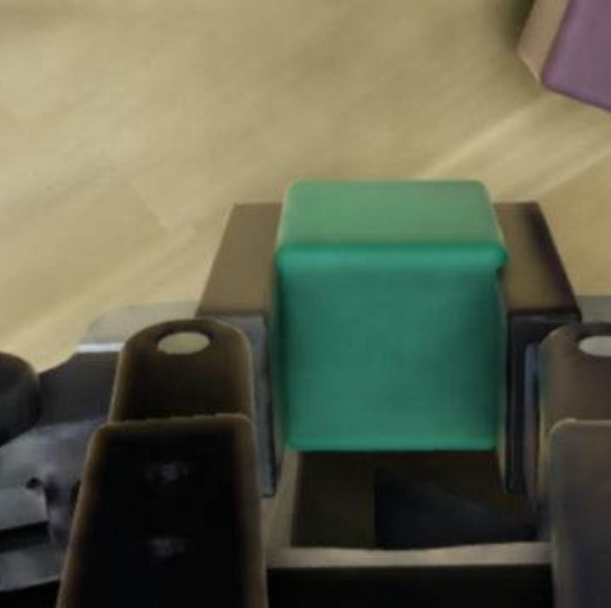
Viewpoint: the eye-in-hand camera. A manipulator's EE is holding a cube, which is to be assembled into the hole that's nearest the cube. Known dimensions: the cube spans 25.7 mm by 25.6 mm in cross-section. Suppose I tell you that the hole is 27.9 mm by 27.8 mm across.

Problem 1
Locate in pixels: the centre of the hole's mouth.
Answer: (467, 550)

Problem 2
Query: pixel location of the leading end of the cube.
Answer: (388, 403)

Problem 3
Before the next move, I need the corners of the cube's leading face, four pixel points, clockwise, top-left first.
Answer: (291, 358), (480, 357), (500, 455), (279, 457)

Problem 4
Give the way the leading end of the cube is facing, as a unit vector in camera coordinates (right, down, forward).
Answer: [0.00, 0.91, 0.40]

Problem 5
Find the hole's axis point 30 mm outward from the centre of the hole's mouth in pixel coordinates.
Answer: (567, 368)

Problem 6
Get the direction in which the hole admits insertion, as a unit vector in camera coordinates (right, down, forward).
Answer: [-0.40, 0.85, 0.34]

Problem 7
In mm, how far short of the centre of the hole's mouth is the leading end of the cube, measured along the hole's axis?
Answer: 19 mm

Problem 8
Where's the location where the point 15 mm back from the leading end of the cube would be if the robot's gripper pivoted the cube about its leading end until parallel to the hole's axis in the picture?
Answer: (438, 301)

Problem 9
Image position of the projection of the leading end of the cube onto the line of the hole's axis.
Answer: (527, 441)

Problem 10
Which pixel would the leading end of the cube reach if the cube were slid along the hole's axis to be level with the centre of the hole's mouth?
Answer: (330, 519)

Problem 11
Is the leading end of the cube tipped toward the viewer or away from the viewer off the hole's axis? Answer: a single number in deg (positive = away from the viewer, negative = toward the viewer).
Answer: 8.8

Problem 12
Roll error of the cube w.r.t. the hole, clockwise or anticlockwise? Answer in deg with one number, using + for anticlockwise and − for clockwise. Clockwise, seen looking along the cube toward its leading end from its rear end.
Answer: 0.3

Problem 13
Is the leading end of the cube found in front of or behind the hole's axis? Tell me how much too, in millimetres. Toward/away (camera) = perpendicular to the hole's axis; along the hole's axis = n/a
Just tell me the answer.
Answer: 10 mm in front

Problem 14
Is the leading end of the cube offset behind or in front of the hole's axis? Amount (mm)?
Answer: 10 mm in front

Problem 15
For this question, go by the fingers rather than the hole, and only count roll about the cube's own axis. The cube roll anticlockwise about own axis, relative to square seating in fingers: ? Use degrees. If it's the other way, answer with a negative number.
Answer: 0.2

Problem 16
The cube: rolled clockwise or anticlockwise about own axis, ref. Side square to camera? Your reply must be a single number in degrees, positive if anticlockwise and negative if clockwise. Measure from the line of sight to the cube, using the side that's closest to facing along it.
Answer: 1.3

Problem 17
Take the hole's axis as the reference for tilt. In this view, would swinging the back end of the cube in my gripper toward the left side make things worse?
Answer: Yes
